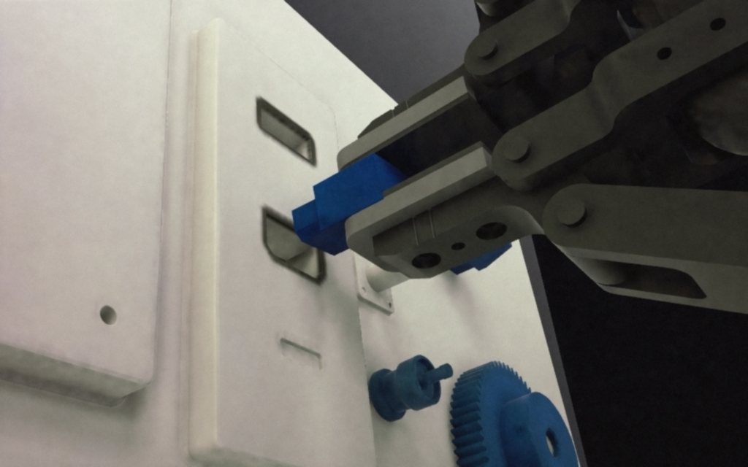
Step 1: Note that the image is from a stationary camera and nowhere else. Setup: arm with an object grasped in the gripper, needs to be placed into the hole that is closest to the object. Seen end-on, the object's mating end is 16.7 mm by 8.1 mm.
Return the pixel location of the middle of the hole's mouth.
(295, 247)
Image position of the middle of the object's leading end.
(315, 235)
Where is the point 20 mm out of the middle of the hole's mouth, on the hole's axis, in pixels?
(360, 213)
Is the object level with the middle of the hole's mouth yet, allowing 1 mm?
no
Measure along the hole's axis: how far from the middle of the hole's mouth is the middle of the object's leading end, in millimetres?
4.8 mm
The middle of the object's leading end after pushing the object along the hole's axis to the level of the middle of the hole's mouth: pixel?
(300, 242)
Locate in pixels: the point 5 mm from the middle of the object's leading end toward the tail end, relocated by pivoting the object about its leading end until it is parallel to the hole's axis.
(331, 226)
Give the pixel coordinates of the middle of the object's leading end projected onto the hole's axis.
(310, 239)
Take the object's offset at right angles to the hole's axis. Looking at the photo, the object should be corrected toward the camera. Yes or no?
Yes
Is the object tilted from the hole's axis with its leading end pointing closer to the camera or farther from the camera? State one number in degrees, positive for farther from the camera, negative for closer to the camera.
-0.2
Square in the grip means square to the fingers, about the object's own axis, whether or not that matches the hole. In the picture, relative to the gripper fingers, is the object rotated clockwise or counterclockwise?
It's rotated counterclockwise.
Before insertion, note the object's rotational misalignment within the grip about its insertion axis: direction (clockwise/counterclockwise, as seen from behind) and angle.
Counterclockwise, 7.3°
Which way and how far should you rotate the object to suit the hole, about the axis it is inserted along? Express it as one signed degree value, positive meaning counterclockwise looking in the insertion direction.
-6.6°
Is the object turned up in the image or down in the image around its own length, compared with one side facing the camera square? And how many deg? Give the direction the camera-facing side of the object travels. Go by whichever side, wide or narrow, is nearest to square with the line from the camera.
up, 32.5°
